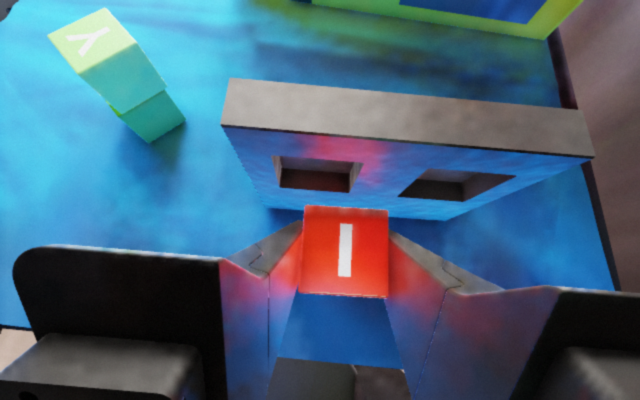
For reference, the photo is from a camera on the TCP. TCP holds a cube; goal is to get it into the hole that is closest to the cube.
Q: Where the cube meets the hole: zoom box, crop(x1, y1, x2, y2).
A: crop(140, 80, 460, 400)
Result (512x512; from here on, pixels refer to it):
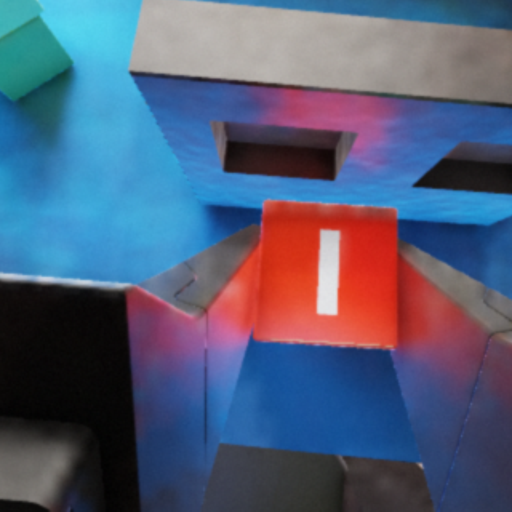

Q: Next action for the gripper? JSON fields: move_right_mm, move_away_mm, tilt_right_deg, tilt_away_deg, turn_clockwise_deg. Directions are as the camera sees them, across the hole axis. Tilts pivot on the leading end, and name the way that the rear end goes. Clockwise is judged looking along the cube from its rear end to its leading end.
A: {"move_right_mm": -11.9, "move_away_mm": -0.4, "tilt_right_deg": 0, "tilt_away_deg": -4, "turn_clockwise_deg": 2}

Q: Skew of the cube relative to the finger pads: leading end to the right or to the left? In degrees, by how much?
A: left, 1°

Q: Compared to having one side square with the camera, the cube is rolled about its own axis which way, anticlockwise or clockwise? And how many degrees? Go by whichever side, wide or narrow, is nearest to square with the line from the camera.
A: clockwise, 5°

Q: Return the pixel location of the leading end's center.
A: (323,214)

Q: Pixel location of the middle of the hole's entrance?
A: (281,155)

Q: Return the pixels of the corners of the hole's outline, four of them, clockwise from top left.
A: (209,120), (359,132), (334,181), (223,172)

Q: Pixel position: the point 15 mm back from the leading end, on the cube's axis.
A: (321,274)

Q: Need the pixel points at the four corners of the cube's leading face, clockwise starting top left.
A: (263,198), (398,207), (369,226), (267,219)

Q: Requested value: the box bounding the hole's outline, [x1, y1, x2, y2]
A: [209, 120, 359, 181]

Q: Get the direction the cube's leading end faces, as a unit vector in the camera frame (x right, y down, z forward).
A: [0.06, -0.97, 0.23]

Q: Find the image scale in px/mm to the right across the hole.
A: 3.7

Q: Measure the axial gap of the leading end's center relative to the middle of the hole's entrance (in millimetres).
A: 15.5 mm

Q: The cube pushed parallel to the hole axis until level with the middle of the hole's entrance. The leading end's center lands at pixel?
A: (326,158)
